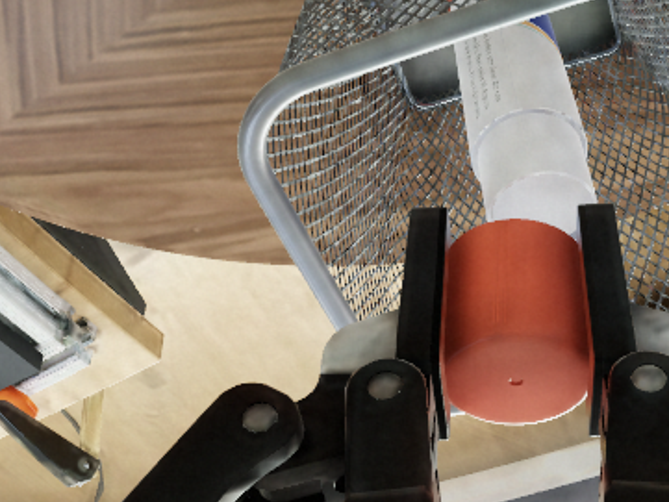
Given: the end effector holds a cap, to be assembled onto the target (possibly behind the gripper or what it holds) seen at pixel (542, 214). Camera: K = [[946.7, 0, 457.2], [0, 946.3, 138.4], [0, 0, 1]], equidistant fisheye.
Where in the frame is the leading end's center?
(514,270)
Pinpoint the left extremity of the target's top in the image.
(487,225)
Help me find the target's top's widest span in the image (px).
112 px
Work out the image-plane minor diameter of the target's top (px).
80 px
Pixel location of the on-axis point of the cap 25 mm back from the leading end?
(516,378)
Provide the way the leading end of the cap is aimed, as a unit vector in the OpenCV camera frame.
[0.03, -0.62, 0.79]
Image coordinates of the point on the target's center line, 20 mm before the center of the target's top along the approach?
(558,285)
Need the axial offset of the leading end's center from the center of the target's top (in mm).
20.4 mm
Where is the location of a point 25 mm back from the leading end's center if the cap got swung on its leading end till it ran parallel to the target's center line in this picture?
(533,377)
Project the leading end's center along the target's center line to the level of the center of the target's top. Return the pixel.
(501,197)
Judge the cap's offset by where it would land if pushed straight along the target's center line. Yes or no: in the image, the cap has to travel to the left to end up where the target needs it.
No
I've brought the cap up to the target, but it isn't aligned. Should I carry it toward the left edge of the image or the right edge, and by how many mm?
The right edge, 7.4 mm
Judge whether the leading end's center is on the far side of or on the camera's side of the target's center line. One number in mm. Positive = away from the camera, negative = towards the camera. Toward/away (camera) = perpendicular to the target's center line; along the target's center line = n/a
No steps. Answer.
-6.8
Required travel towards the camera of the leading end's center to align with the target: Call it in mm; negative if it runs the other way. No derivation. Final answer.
-6.8
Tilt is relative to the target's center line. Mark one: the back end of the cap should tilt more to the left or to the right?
right
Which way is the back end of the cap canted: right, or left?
It's canted left.
